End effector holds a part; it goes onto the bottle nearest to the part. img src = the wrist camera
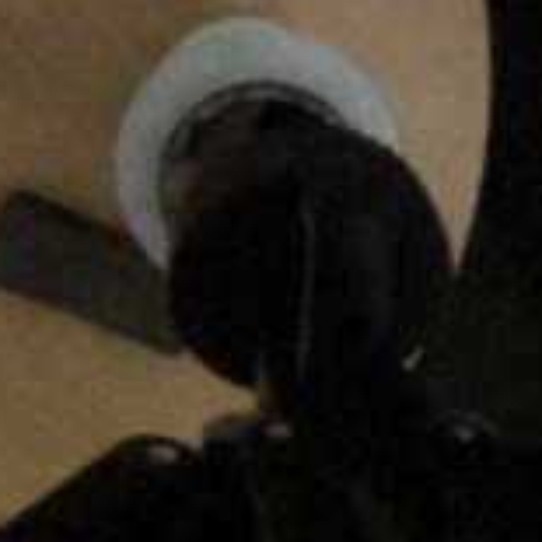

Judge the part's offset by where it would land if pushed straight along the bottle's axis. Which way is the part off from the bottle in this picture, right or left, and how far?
Right, 5.7 mm
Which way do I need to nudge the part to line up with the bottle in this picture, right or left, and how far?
Left, 5.7 mm
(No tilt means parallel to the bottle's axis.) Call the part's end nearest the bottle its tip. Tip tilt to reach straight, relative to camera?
17.2° away from the camera.
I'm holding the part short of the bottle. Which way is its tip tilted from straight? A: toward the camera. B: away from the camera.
A
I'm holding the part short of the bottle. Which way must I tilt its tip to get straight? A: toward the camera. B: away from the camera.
B
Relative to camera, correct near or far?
Near
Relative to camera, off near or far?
Far
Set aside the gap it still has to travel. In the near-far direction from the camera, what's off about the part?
It's too far from the camera.
